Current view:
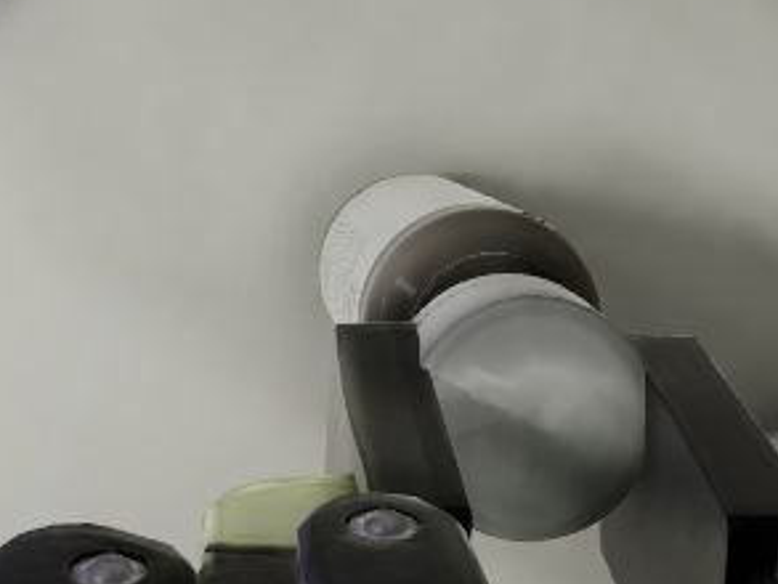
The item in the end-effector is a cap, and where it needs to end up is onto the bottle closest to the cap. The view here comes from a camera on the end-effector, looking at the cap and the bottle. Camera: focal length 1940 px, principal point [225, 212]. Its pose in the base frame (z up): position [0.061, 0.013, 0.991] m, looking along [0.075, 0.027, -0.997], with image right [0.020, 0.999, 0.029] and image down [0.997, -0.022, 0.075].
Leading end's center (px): [504, 390]
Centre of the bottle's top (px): [500, 342]
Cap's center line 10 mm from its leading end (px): [525, 413]
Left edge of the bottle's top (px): [414, 342]
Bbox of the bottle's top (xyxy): [415, 256, 585, 427]
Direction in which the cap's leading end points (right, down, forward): [-0.04, -0.10, 0.99]
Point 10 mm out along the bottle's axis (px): [519, 358]
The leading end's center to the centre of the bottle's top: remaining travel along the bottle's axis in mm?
Hard to tell when looking along the axis: roughly 0 to 17 mm. A side view would help.
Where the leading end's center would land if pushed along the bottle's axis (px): [491, 377]
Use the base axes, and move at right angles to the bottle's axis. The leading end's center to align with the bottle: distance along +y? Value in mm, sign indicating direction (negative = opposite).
0.9
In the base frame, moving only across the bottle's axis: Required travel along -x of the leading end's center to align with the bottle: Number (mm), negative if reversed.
3.3
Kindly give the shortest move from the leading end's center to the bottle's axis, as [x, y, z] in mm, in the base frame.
[-3.3, 0.9, 0.0]
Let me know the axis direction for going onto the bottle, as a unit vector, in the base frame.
[0.00, 0.00, -1.00]
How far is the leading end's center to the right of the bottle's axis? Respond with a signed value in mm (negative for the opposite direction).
-0.9
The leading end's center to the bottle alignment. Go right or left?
Right
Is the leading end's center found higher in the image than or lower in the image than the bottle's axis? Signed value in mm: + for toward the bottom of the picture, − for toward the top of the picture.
3.3
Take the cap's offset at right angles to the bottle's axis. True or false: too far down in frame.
True
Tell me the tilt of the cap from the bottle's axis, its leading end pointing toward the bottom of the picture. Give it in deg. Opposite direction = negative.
-1
